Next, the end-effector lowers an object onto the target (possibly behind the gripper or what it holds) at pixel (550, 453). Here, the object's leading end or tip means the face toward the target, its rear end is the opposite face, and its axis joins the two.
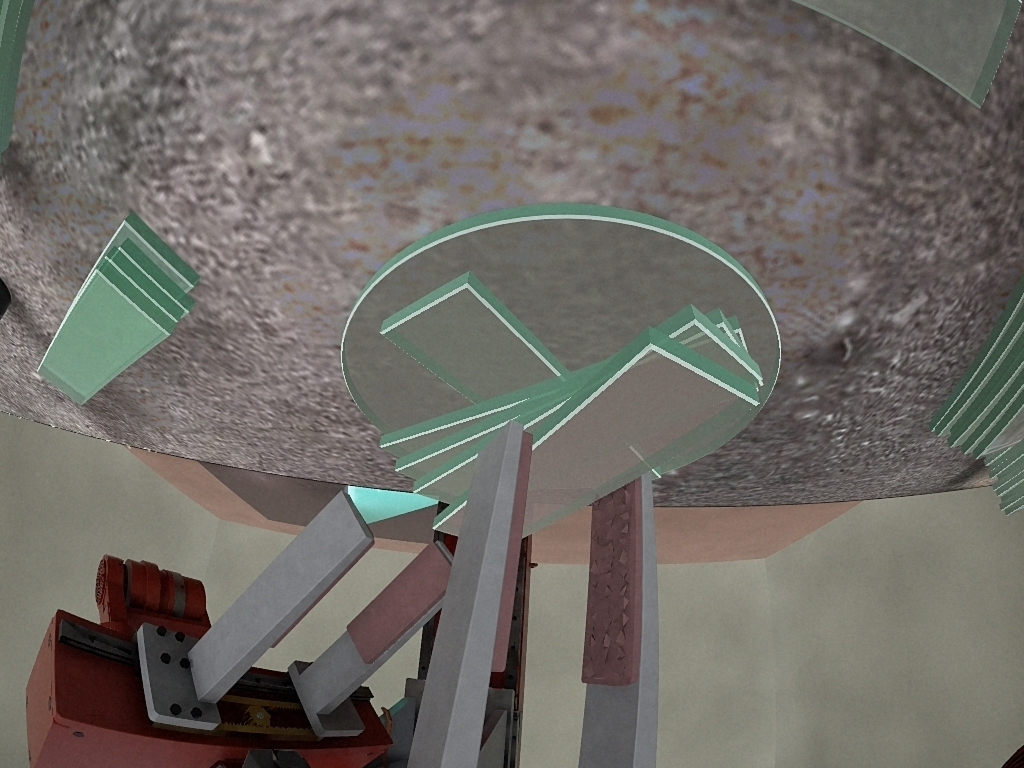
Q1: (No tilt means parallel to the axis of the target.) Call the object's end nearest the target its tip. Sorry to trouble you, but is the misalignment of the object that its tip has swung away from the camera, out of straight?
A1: Yes
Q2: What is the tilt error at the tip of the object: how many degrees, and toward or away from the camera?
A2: 2.7° away from the camera
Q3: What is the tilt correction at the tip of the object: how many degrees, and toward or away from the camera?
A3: 2.7° toward the camera
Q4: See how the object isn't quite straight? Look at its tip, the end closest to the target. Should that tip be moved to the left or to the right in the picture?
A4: Left
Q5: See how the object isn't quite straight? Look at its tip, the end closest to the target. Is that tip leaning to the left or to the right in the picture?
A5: Right
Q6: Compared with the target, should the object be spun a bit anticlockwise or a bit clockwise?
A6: clockwise
